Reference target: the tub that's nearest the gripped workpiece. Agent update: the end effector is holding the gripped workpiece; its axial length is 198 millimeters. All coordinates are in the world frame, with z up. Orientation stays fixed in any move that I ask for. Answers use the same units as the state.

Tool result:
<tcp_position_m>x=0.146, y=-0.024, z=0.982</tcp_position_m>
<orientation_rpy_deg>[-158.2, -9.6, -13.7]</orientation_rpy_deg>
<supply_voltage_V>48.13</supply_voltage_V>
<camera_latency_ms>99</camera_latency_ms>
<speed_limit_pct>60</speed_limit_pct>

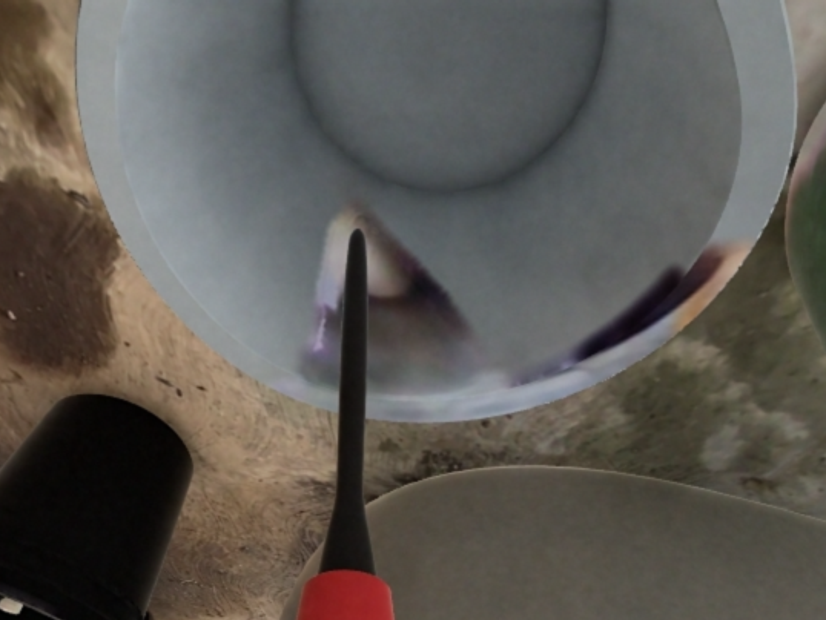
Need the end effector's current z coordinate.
0.982
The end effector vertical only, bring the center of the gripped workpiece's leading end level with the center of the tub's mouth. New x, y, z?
x=0.146, y=-0.024, z=0.965
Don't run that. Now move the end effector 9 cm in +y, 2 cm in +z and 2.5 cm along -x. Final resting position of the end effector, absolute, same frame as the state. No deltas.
x=0.121, y=0.066, z=1.002
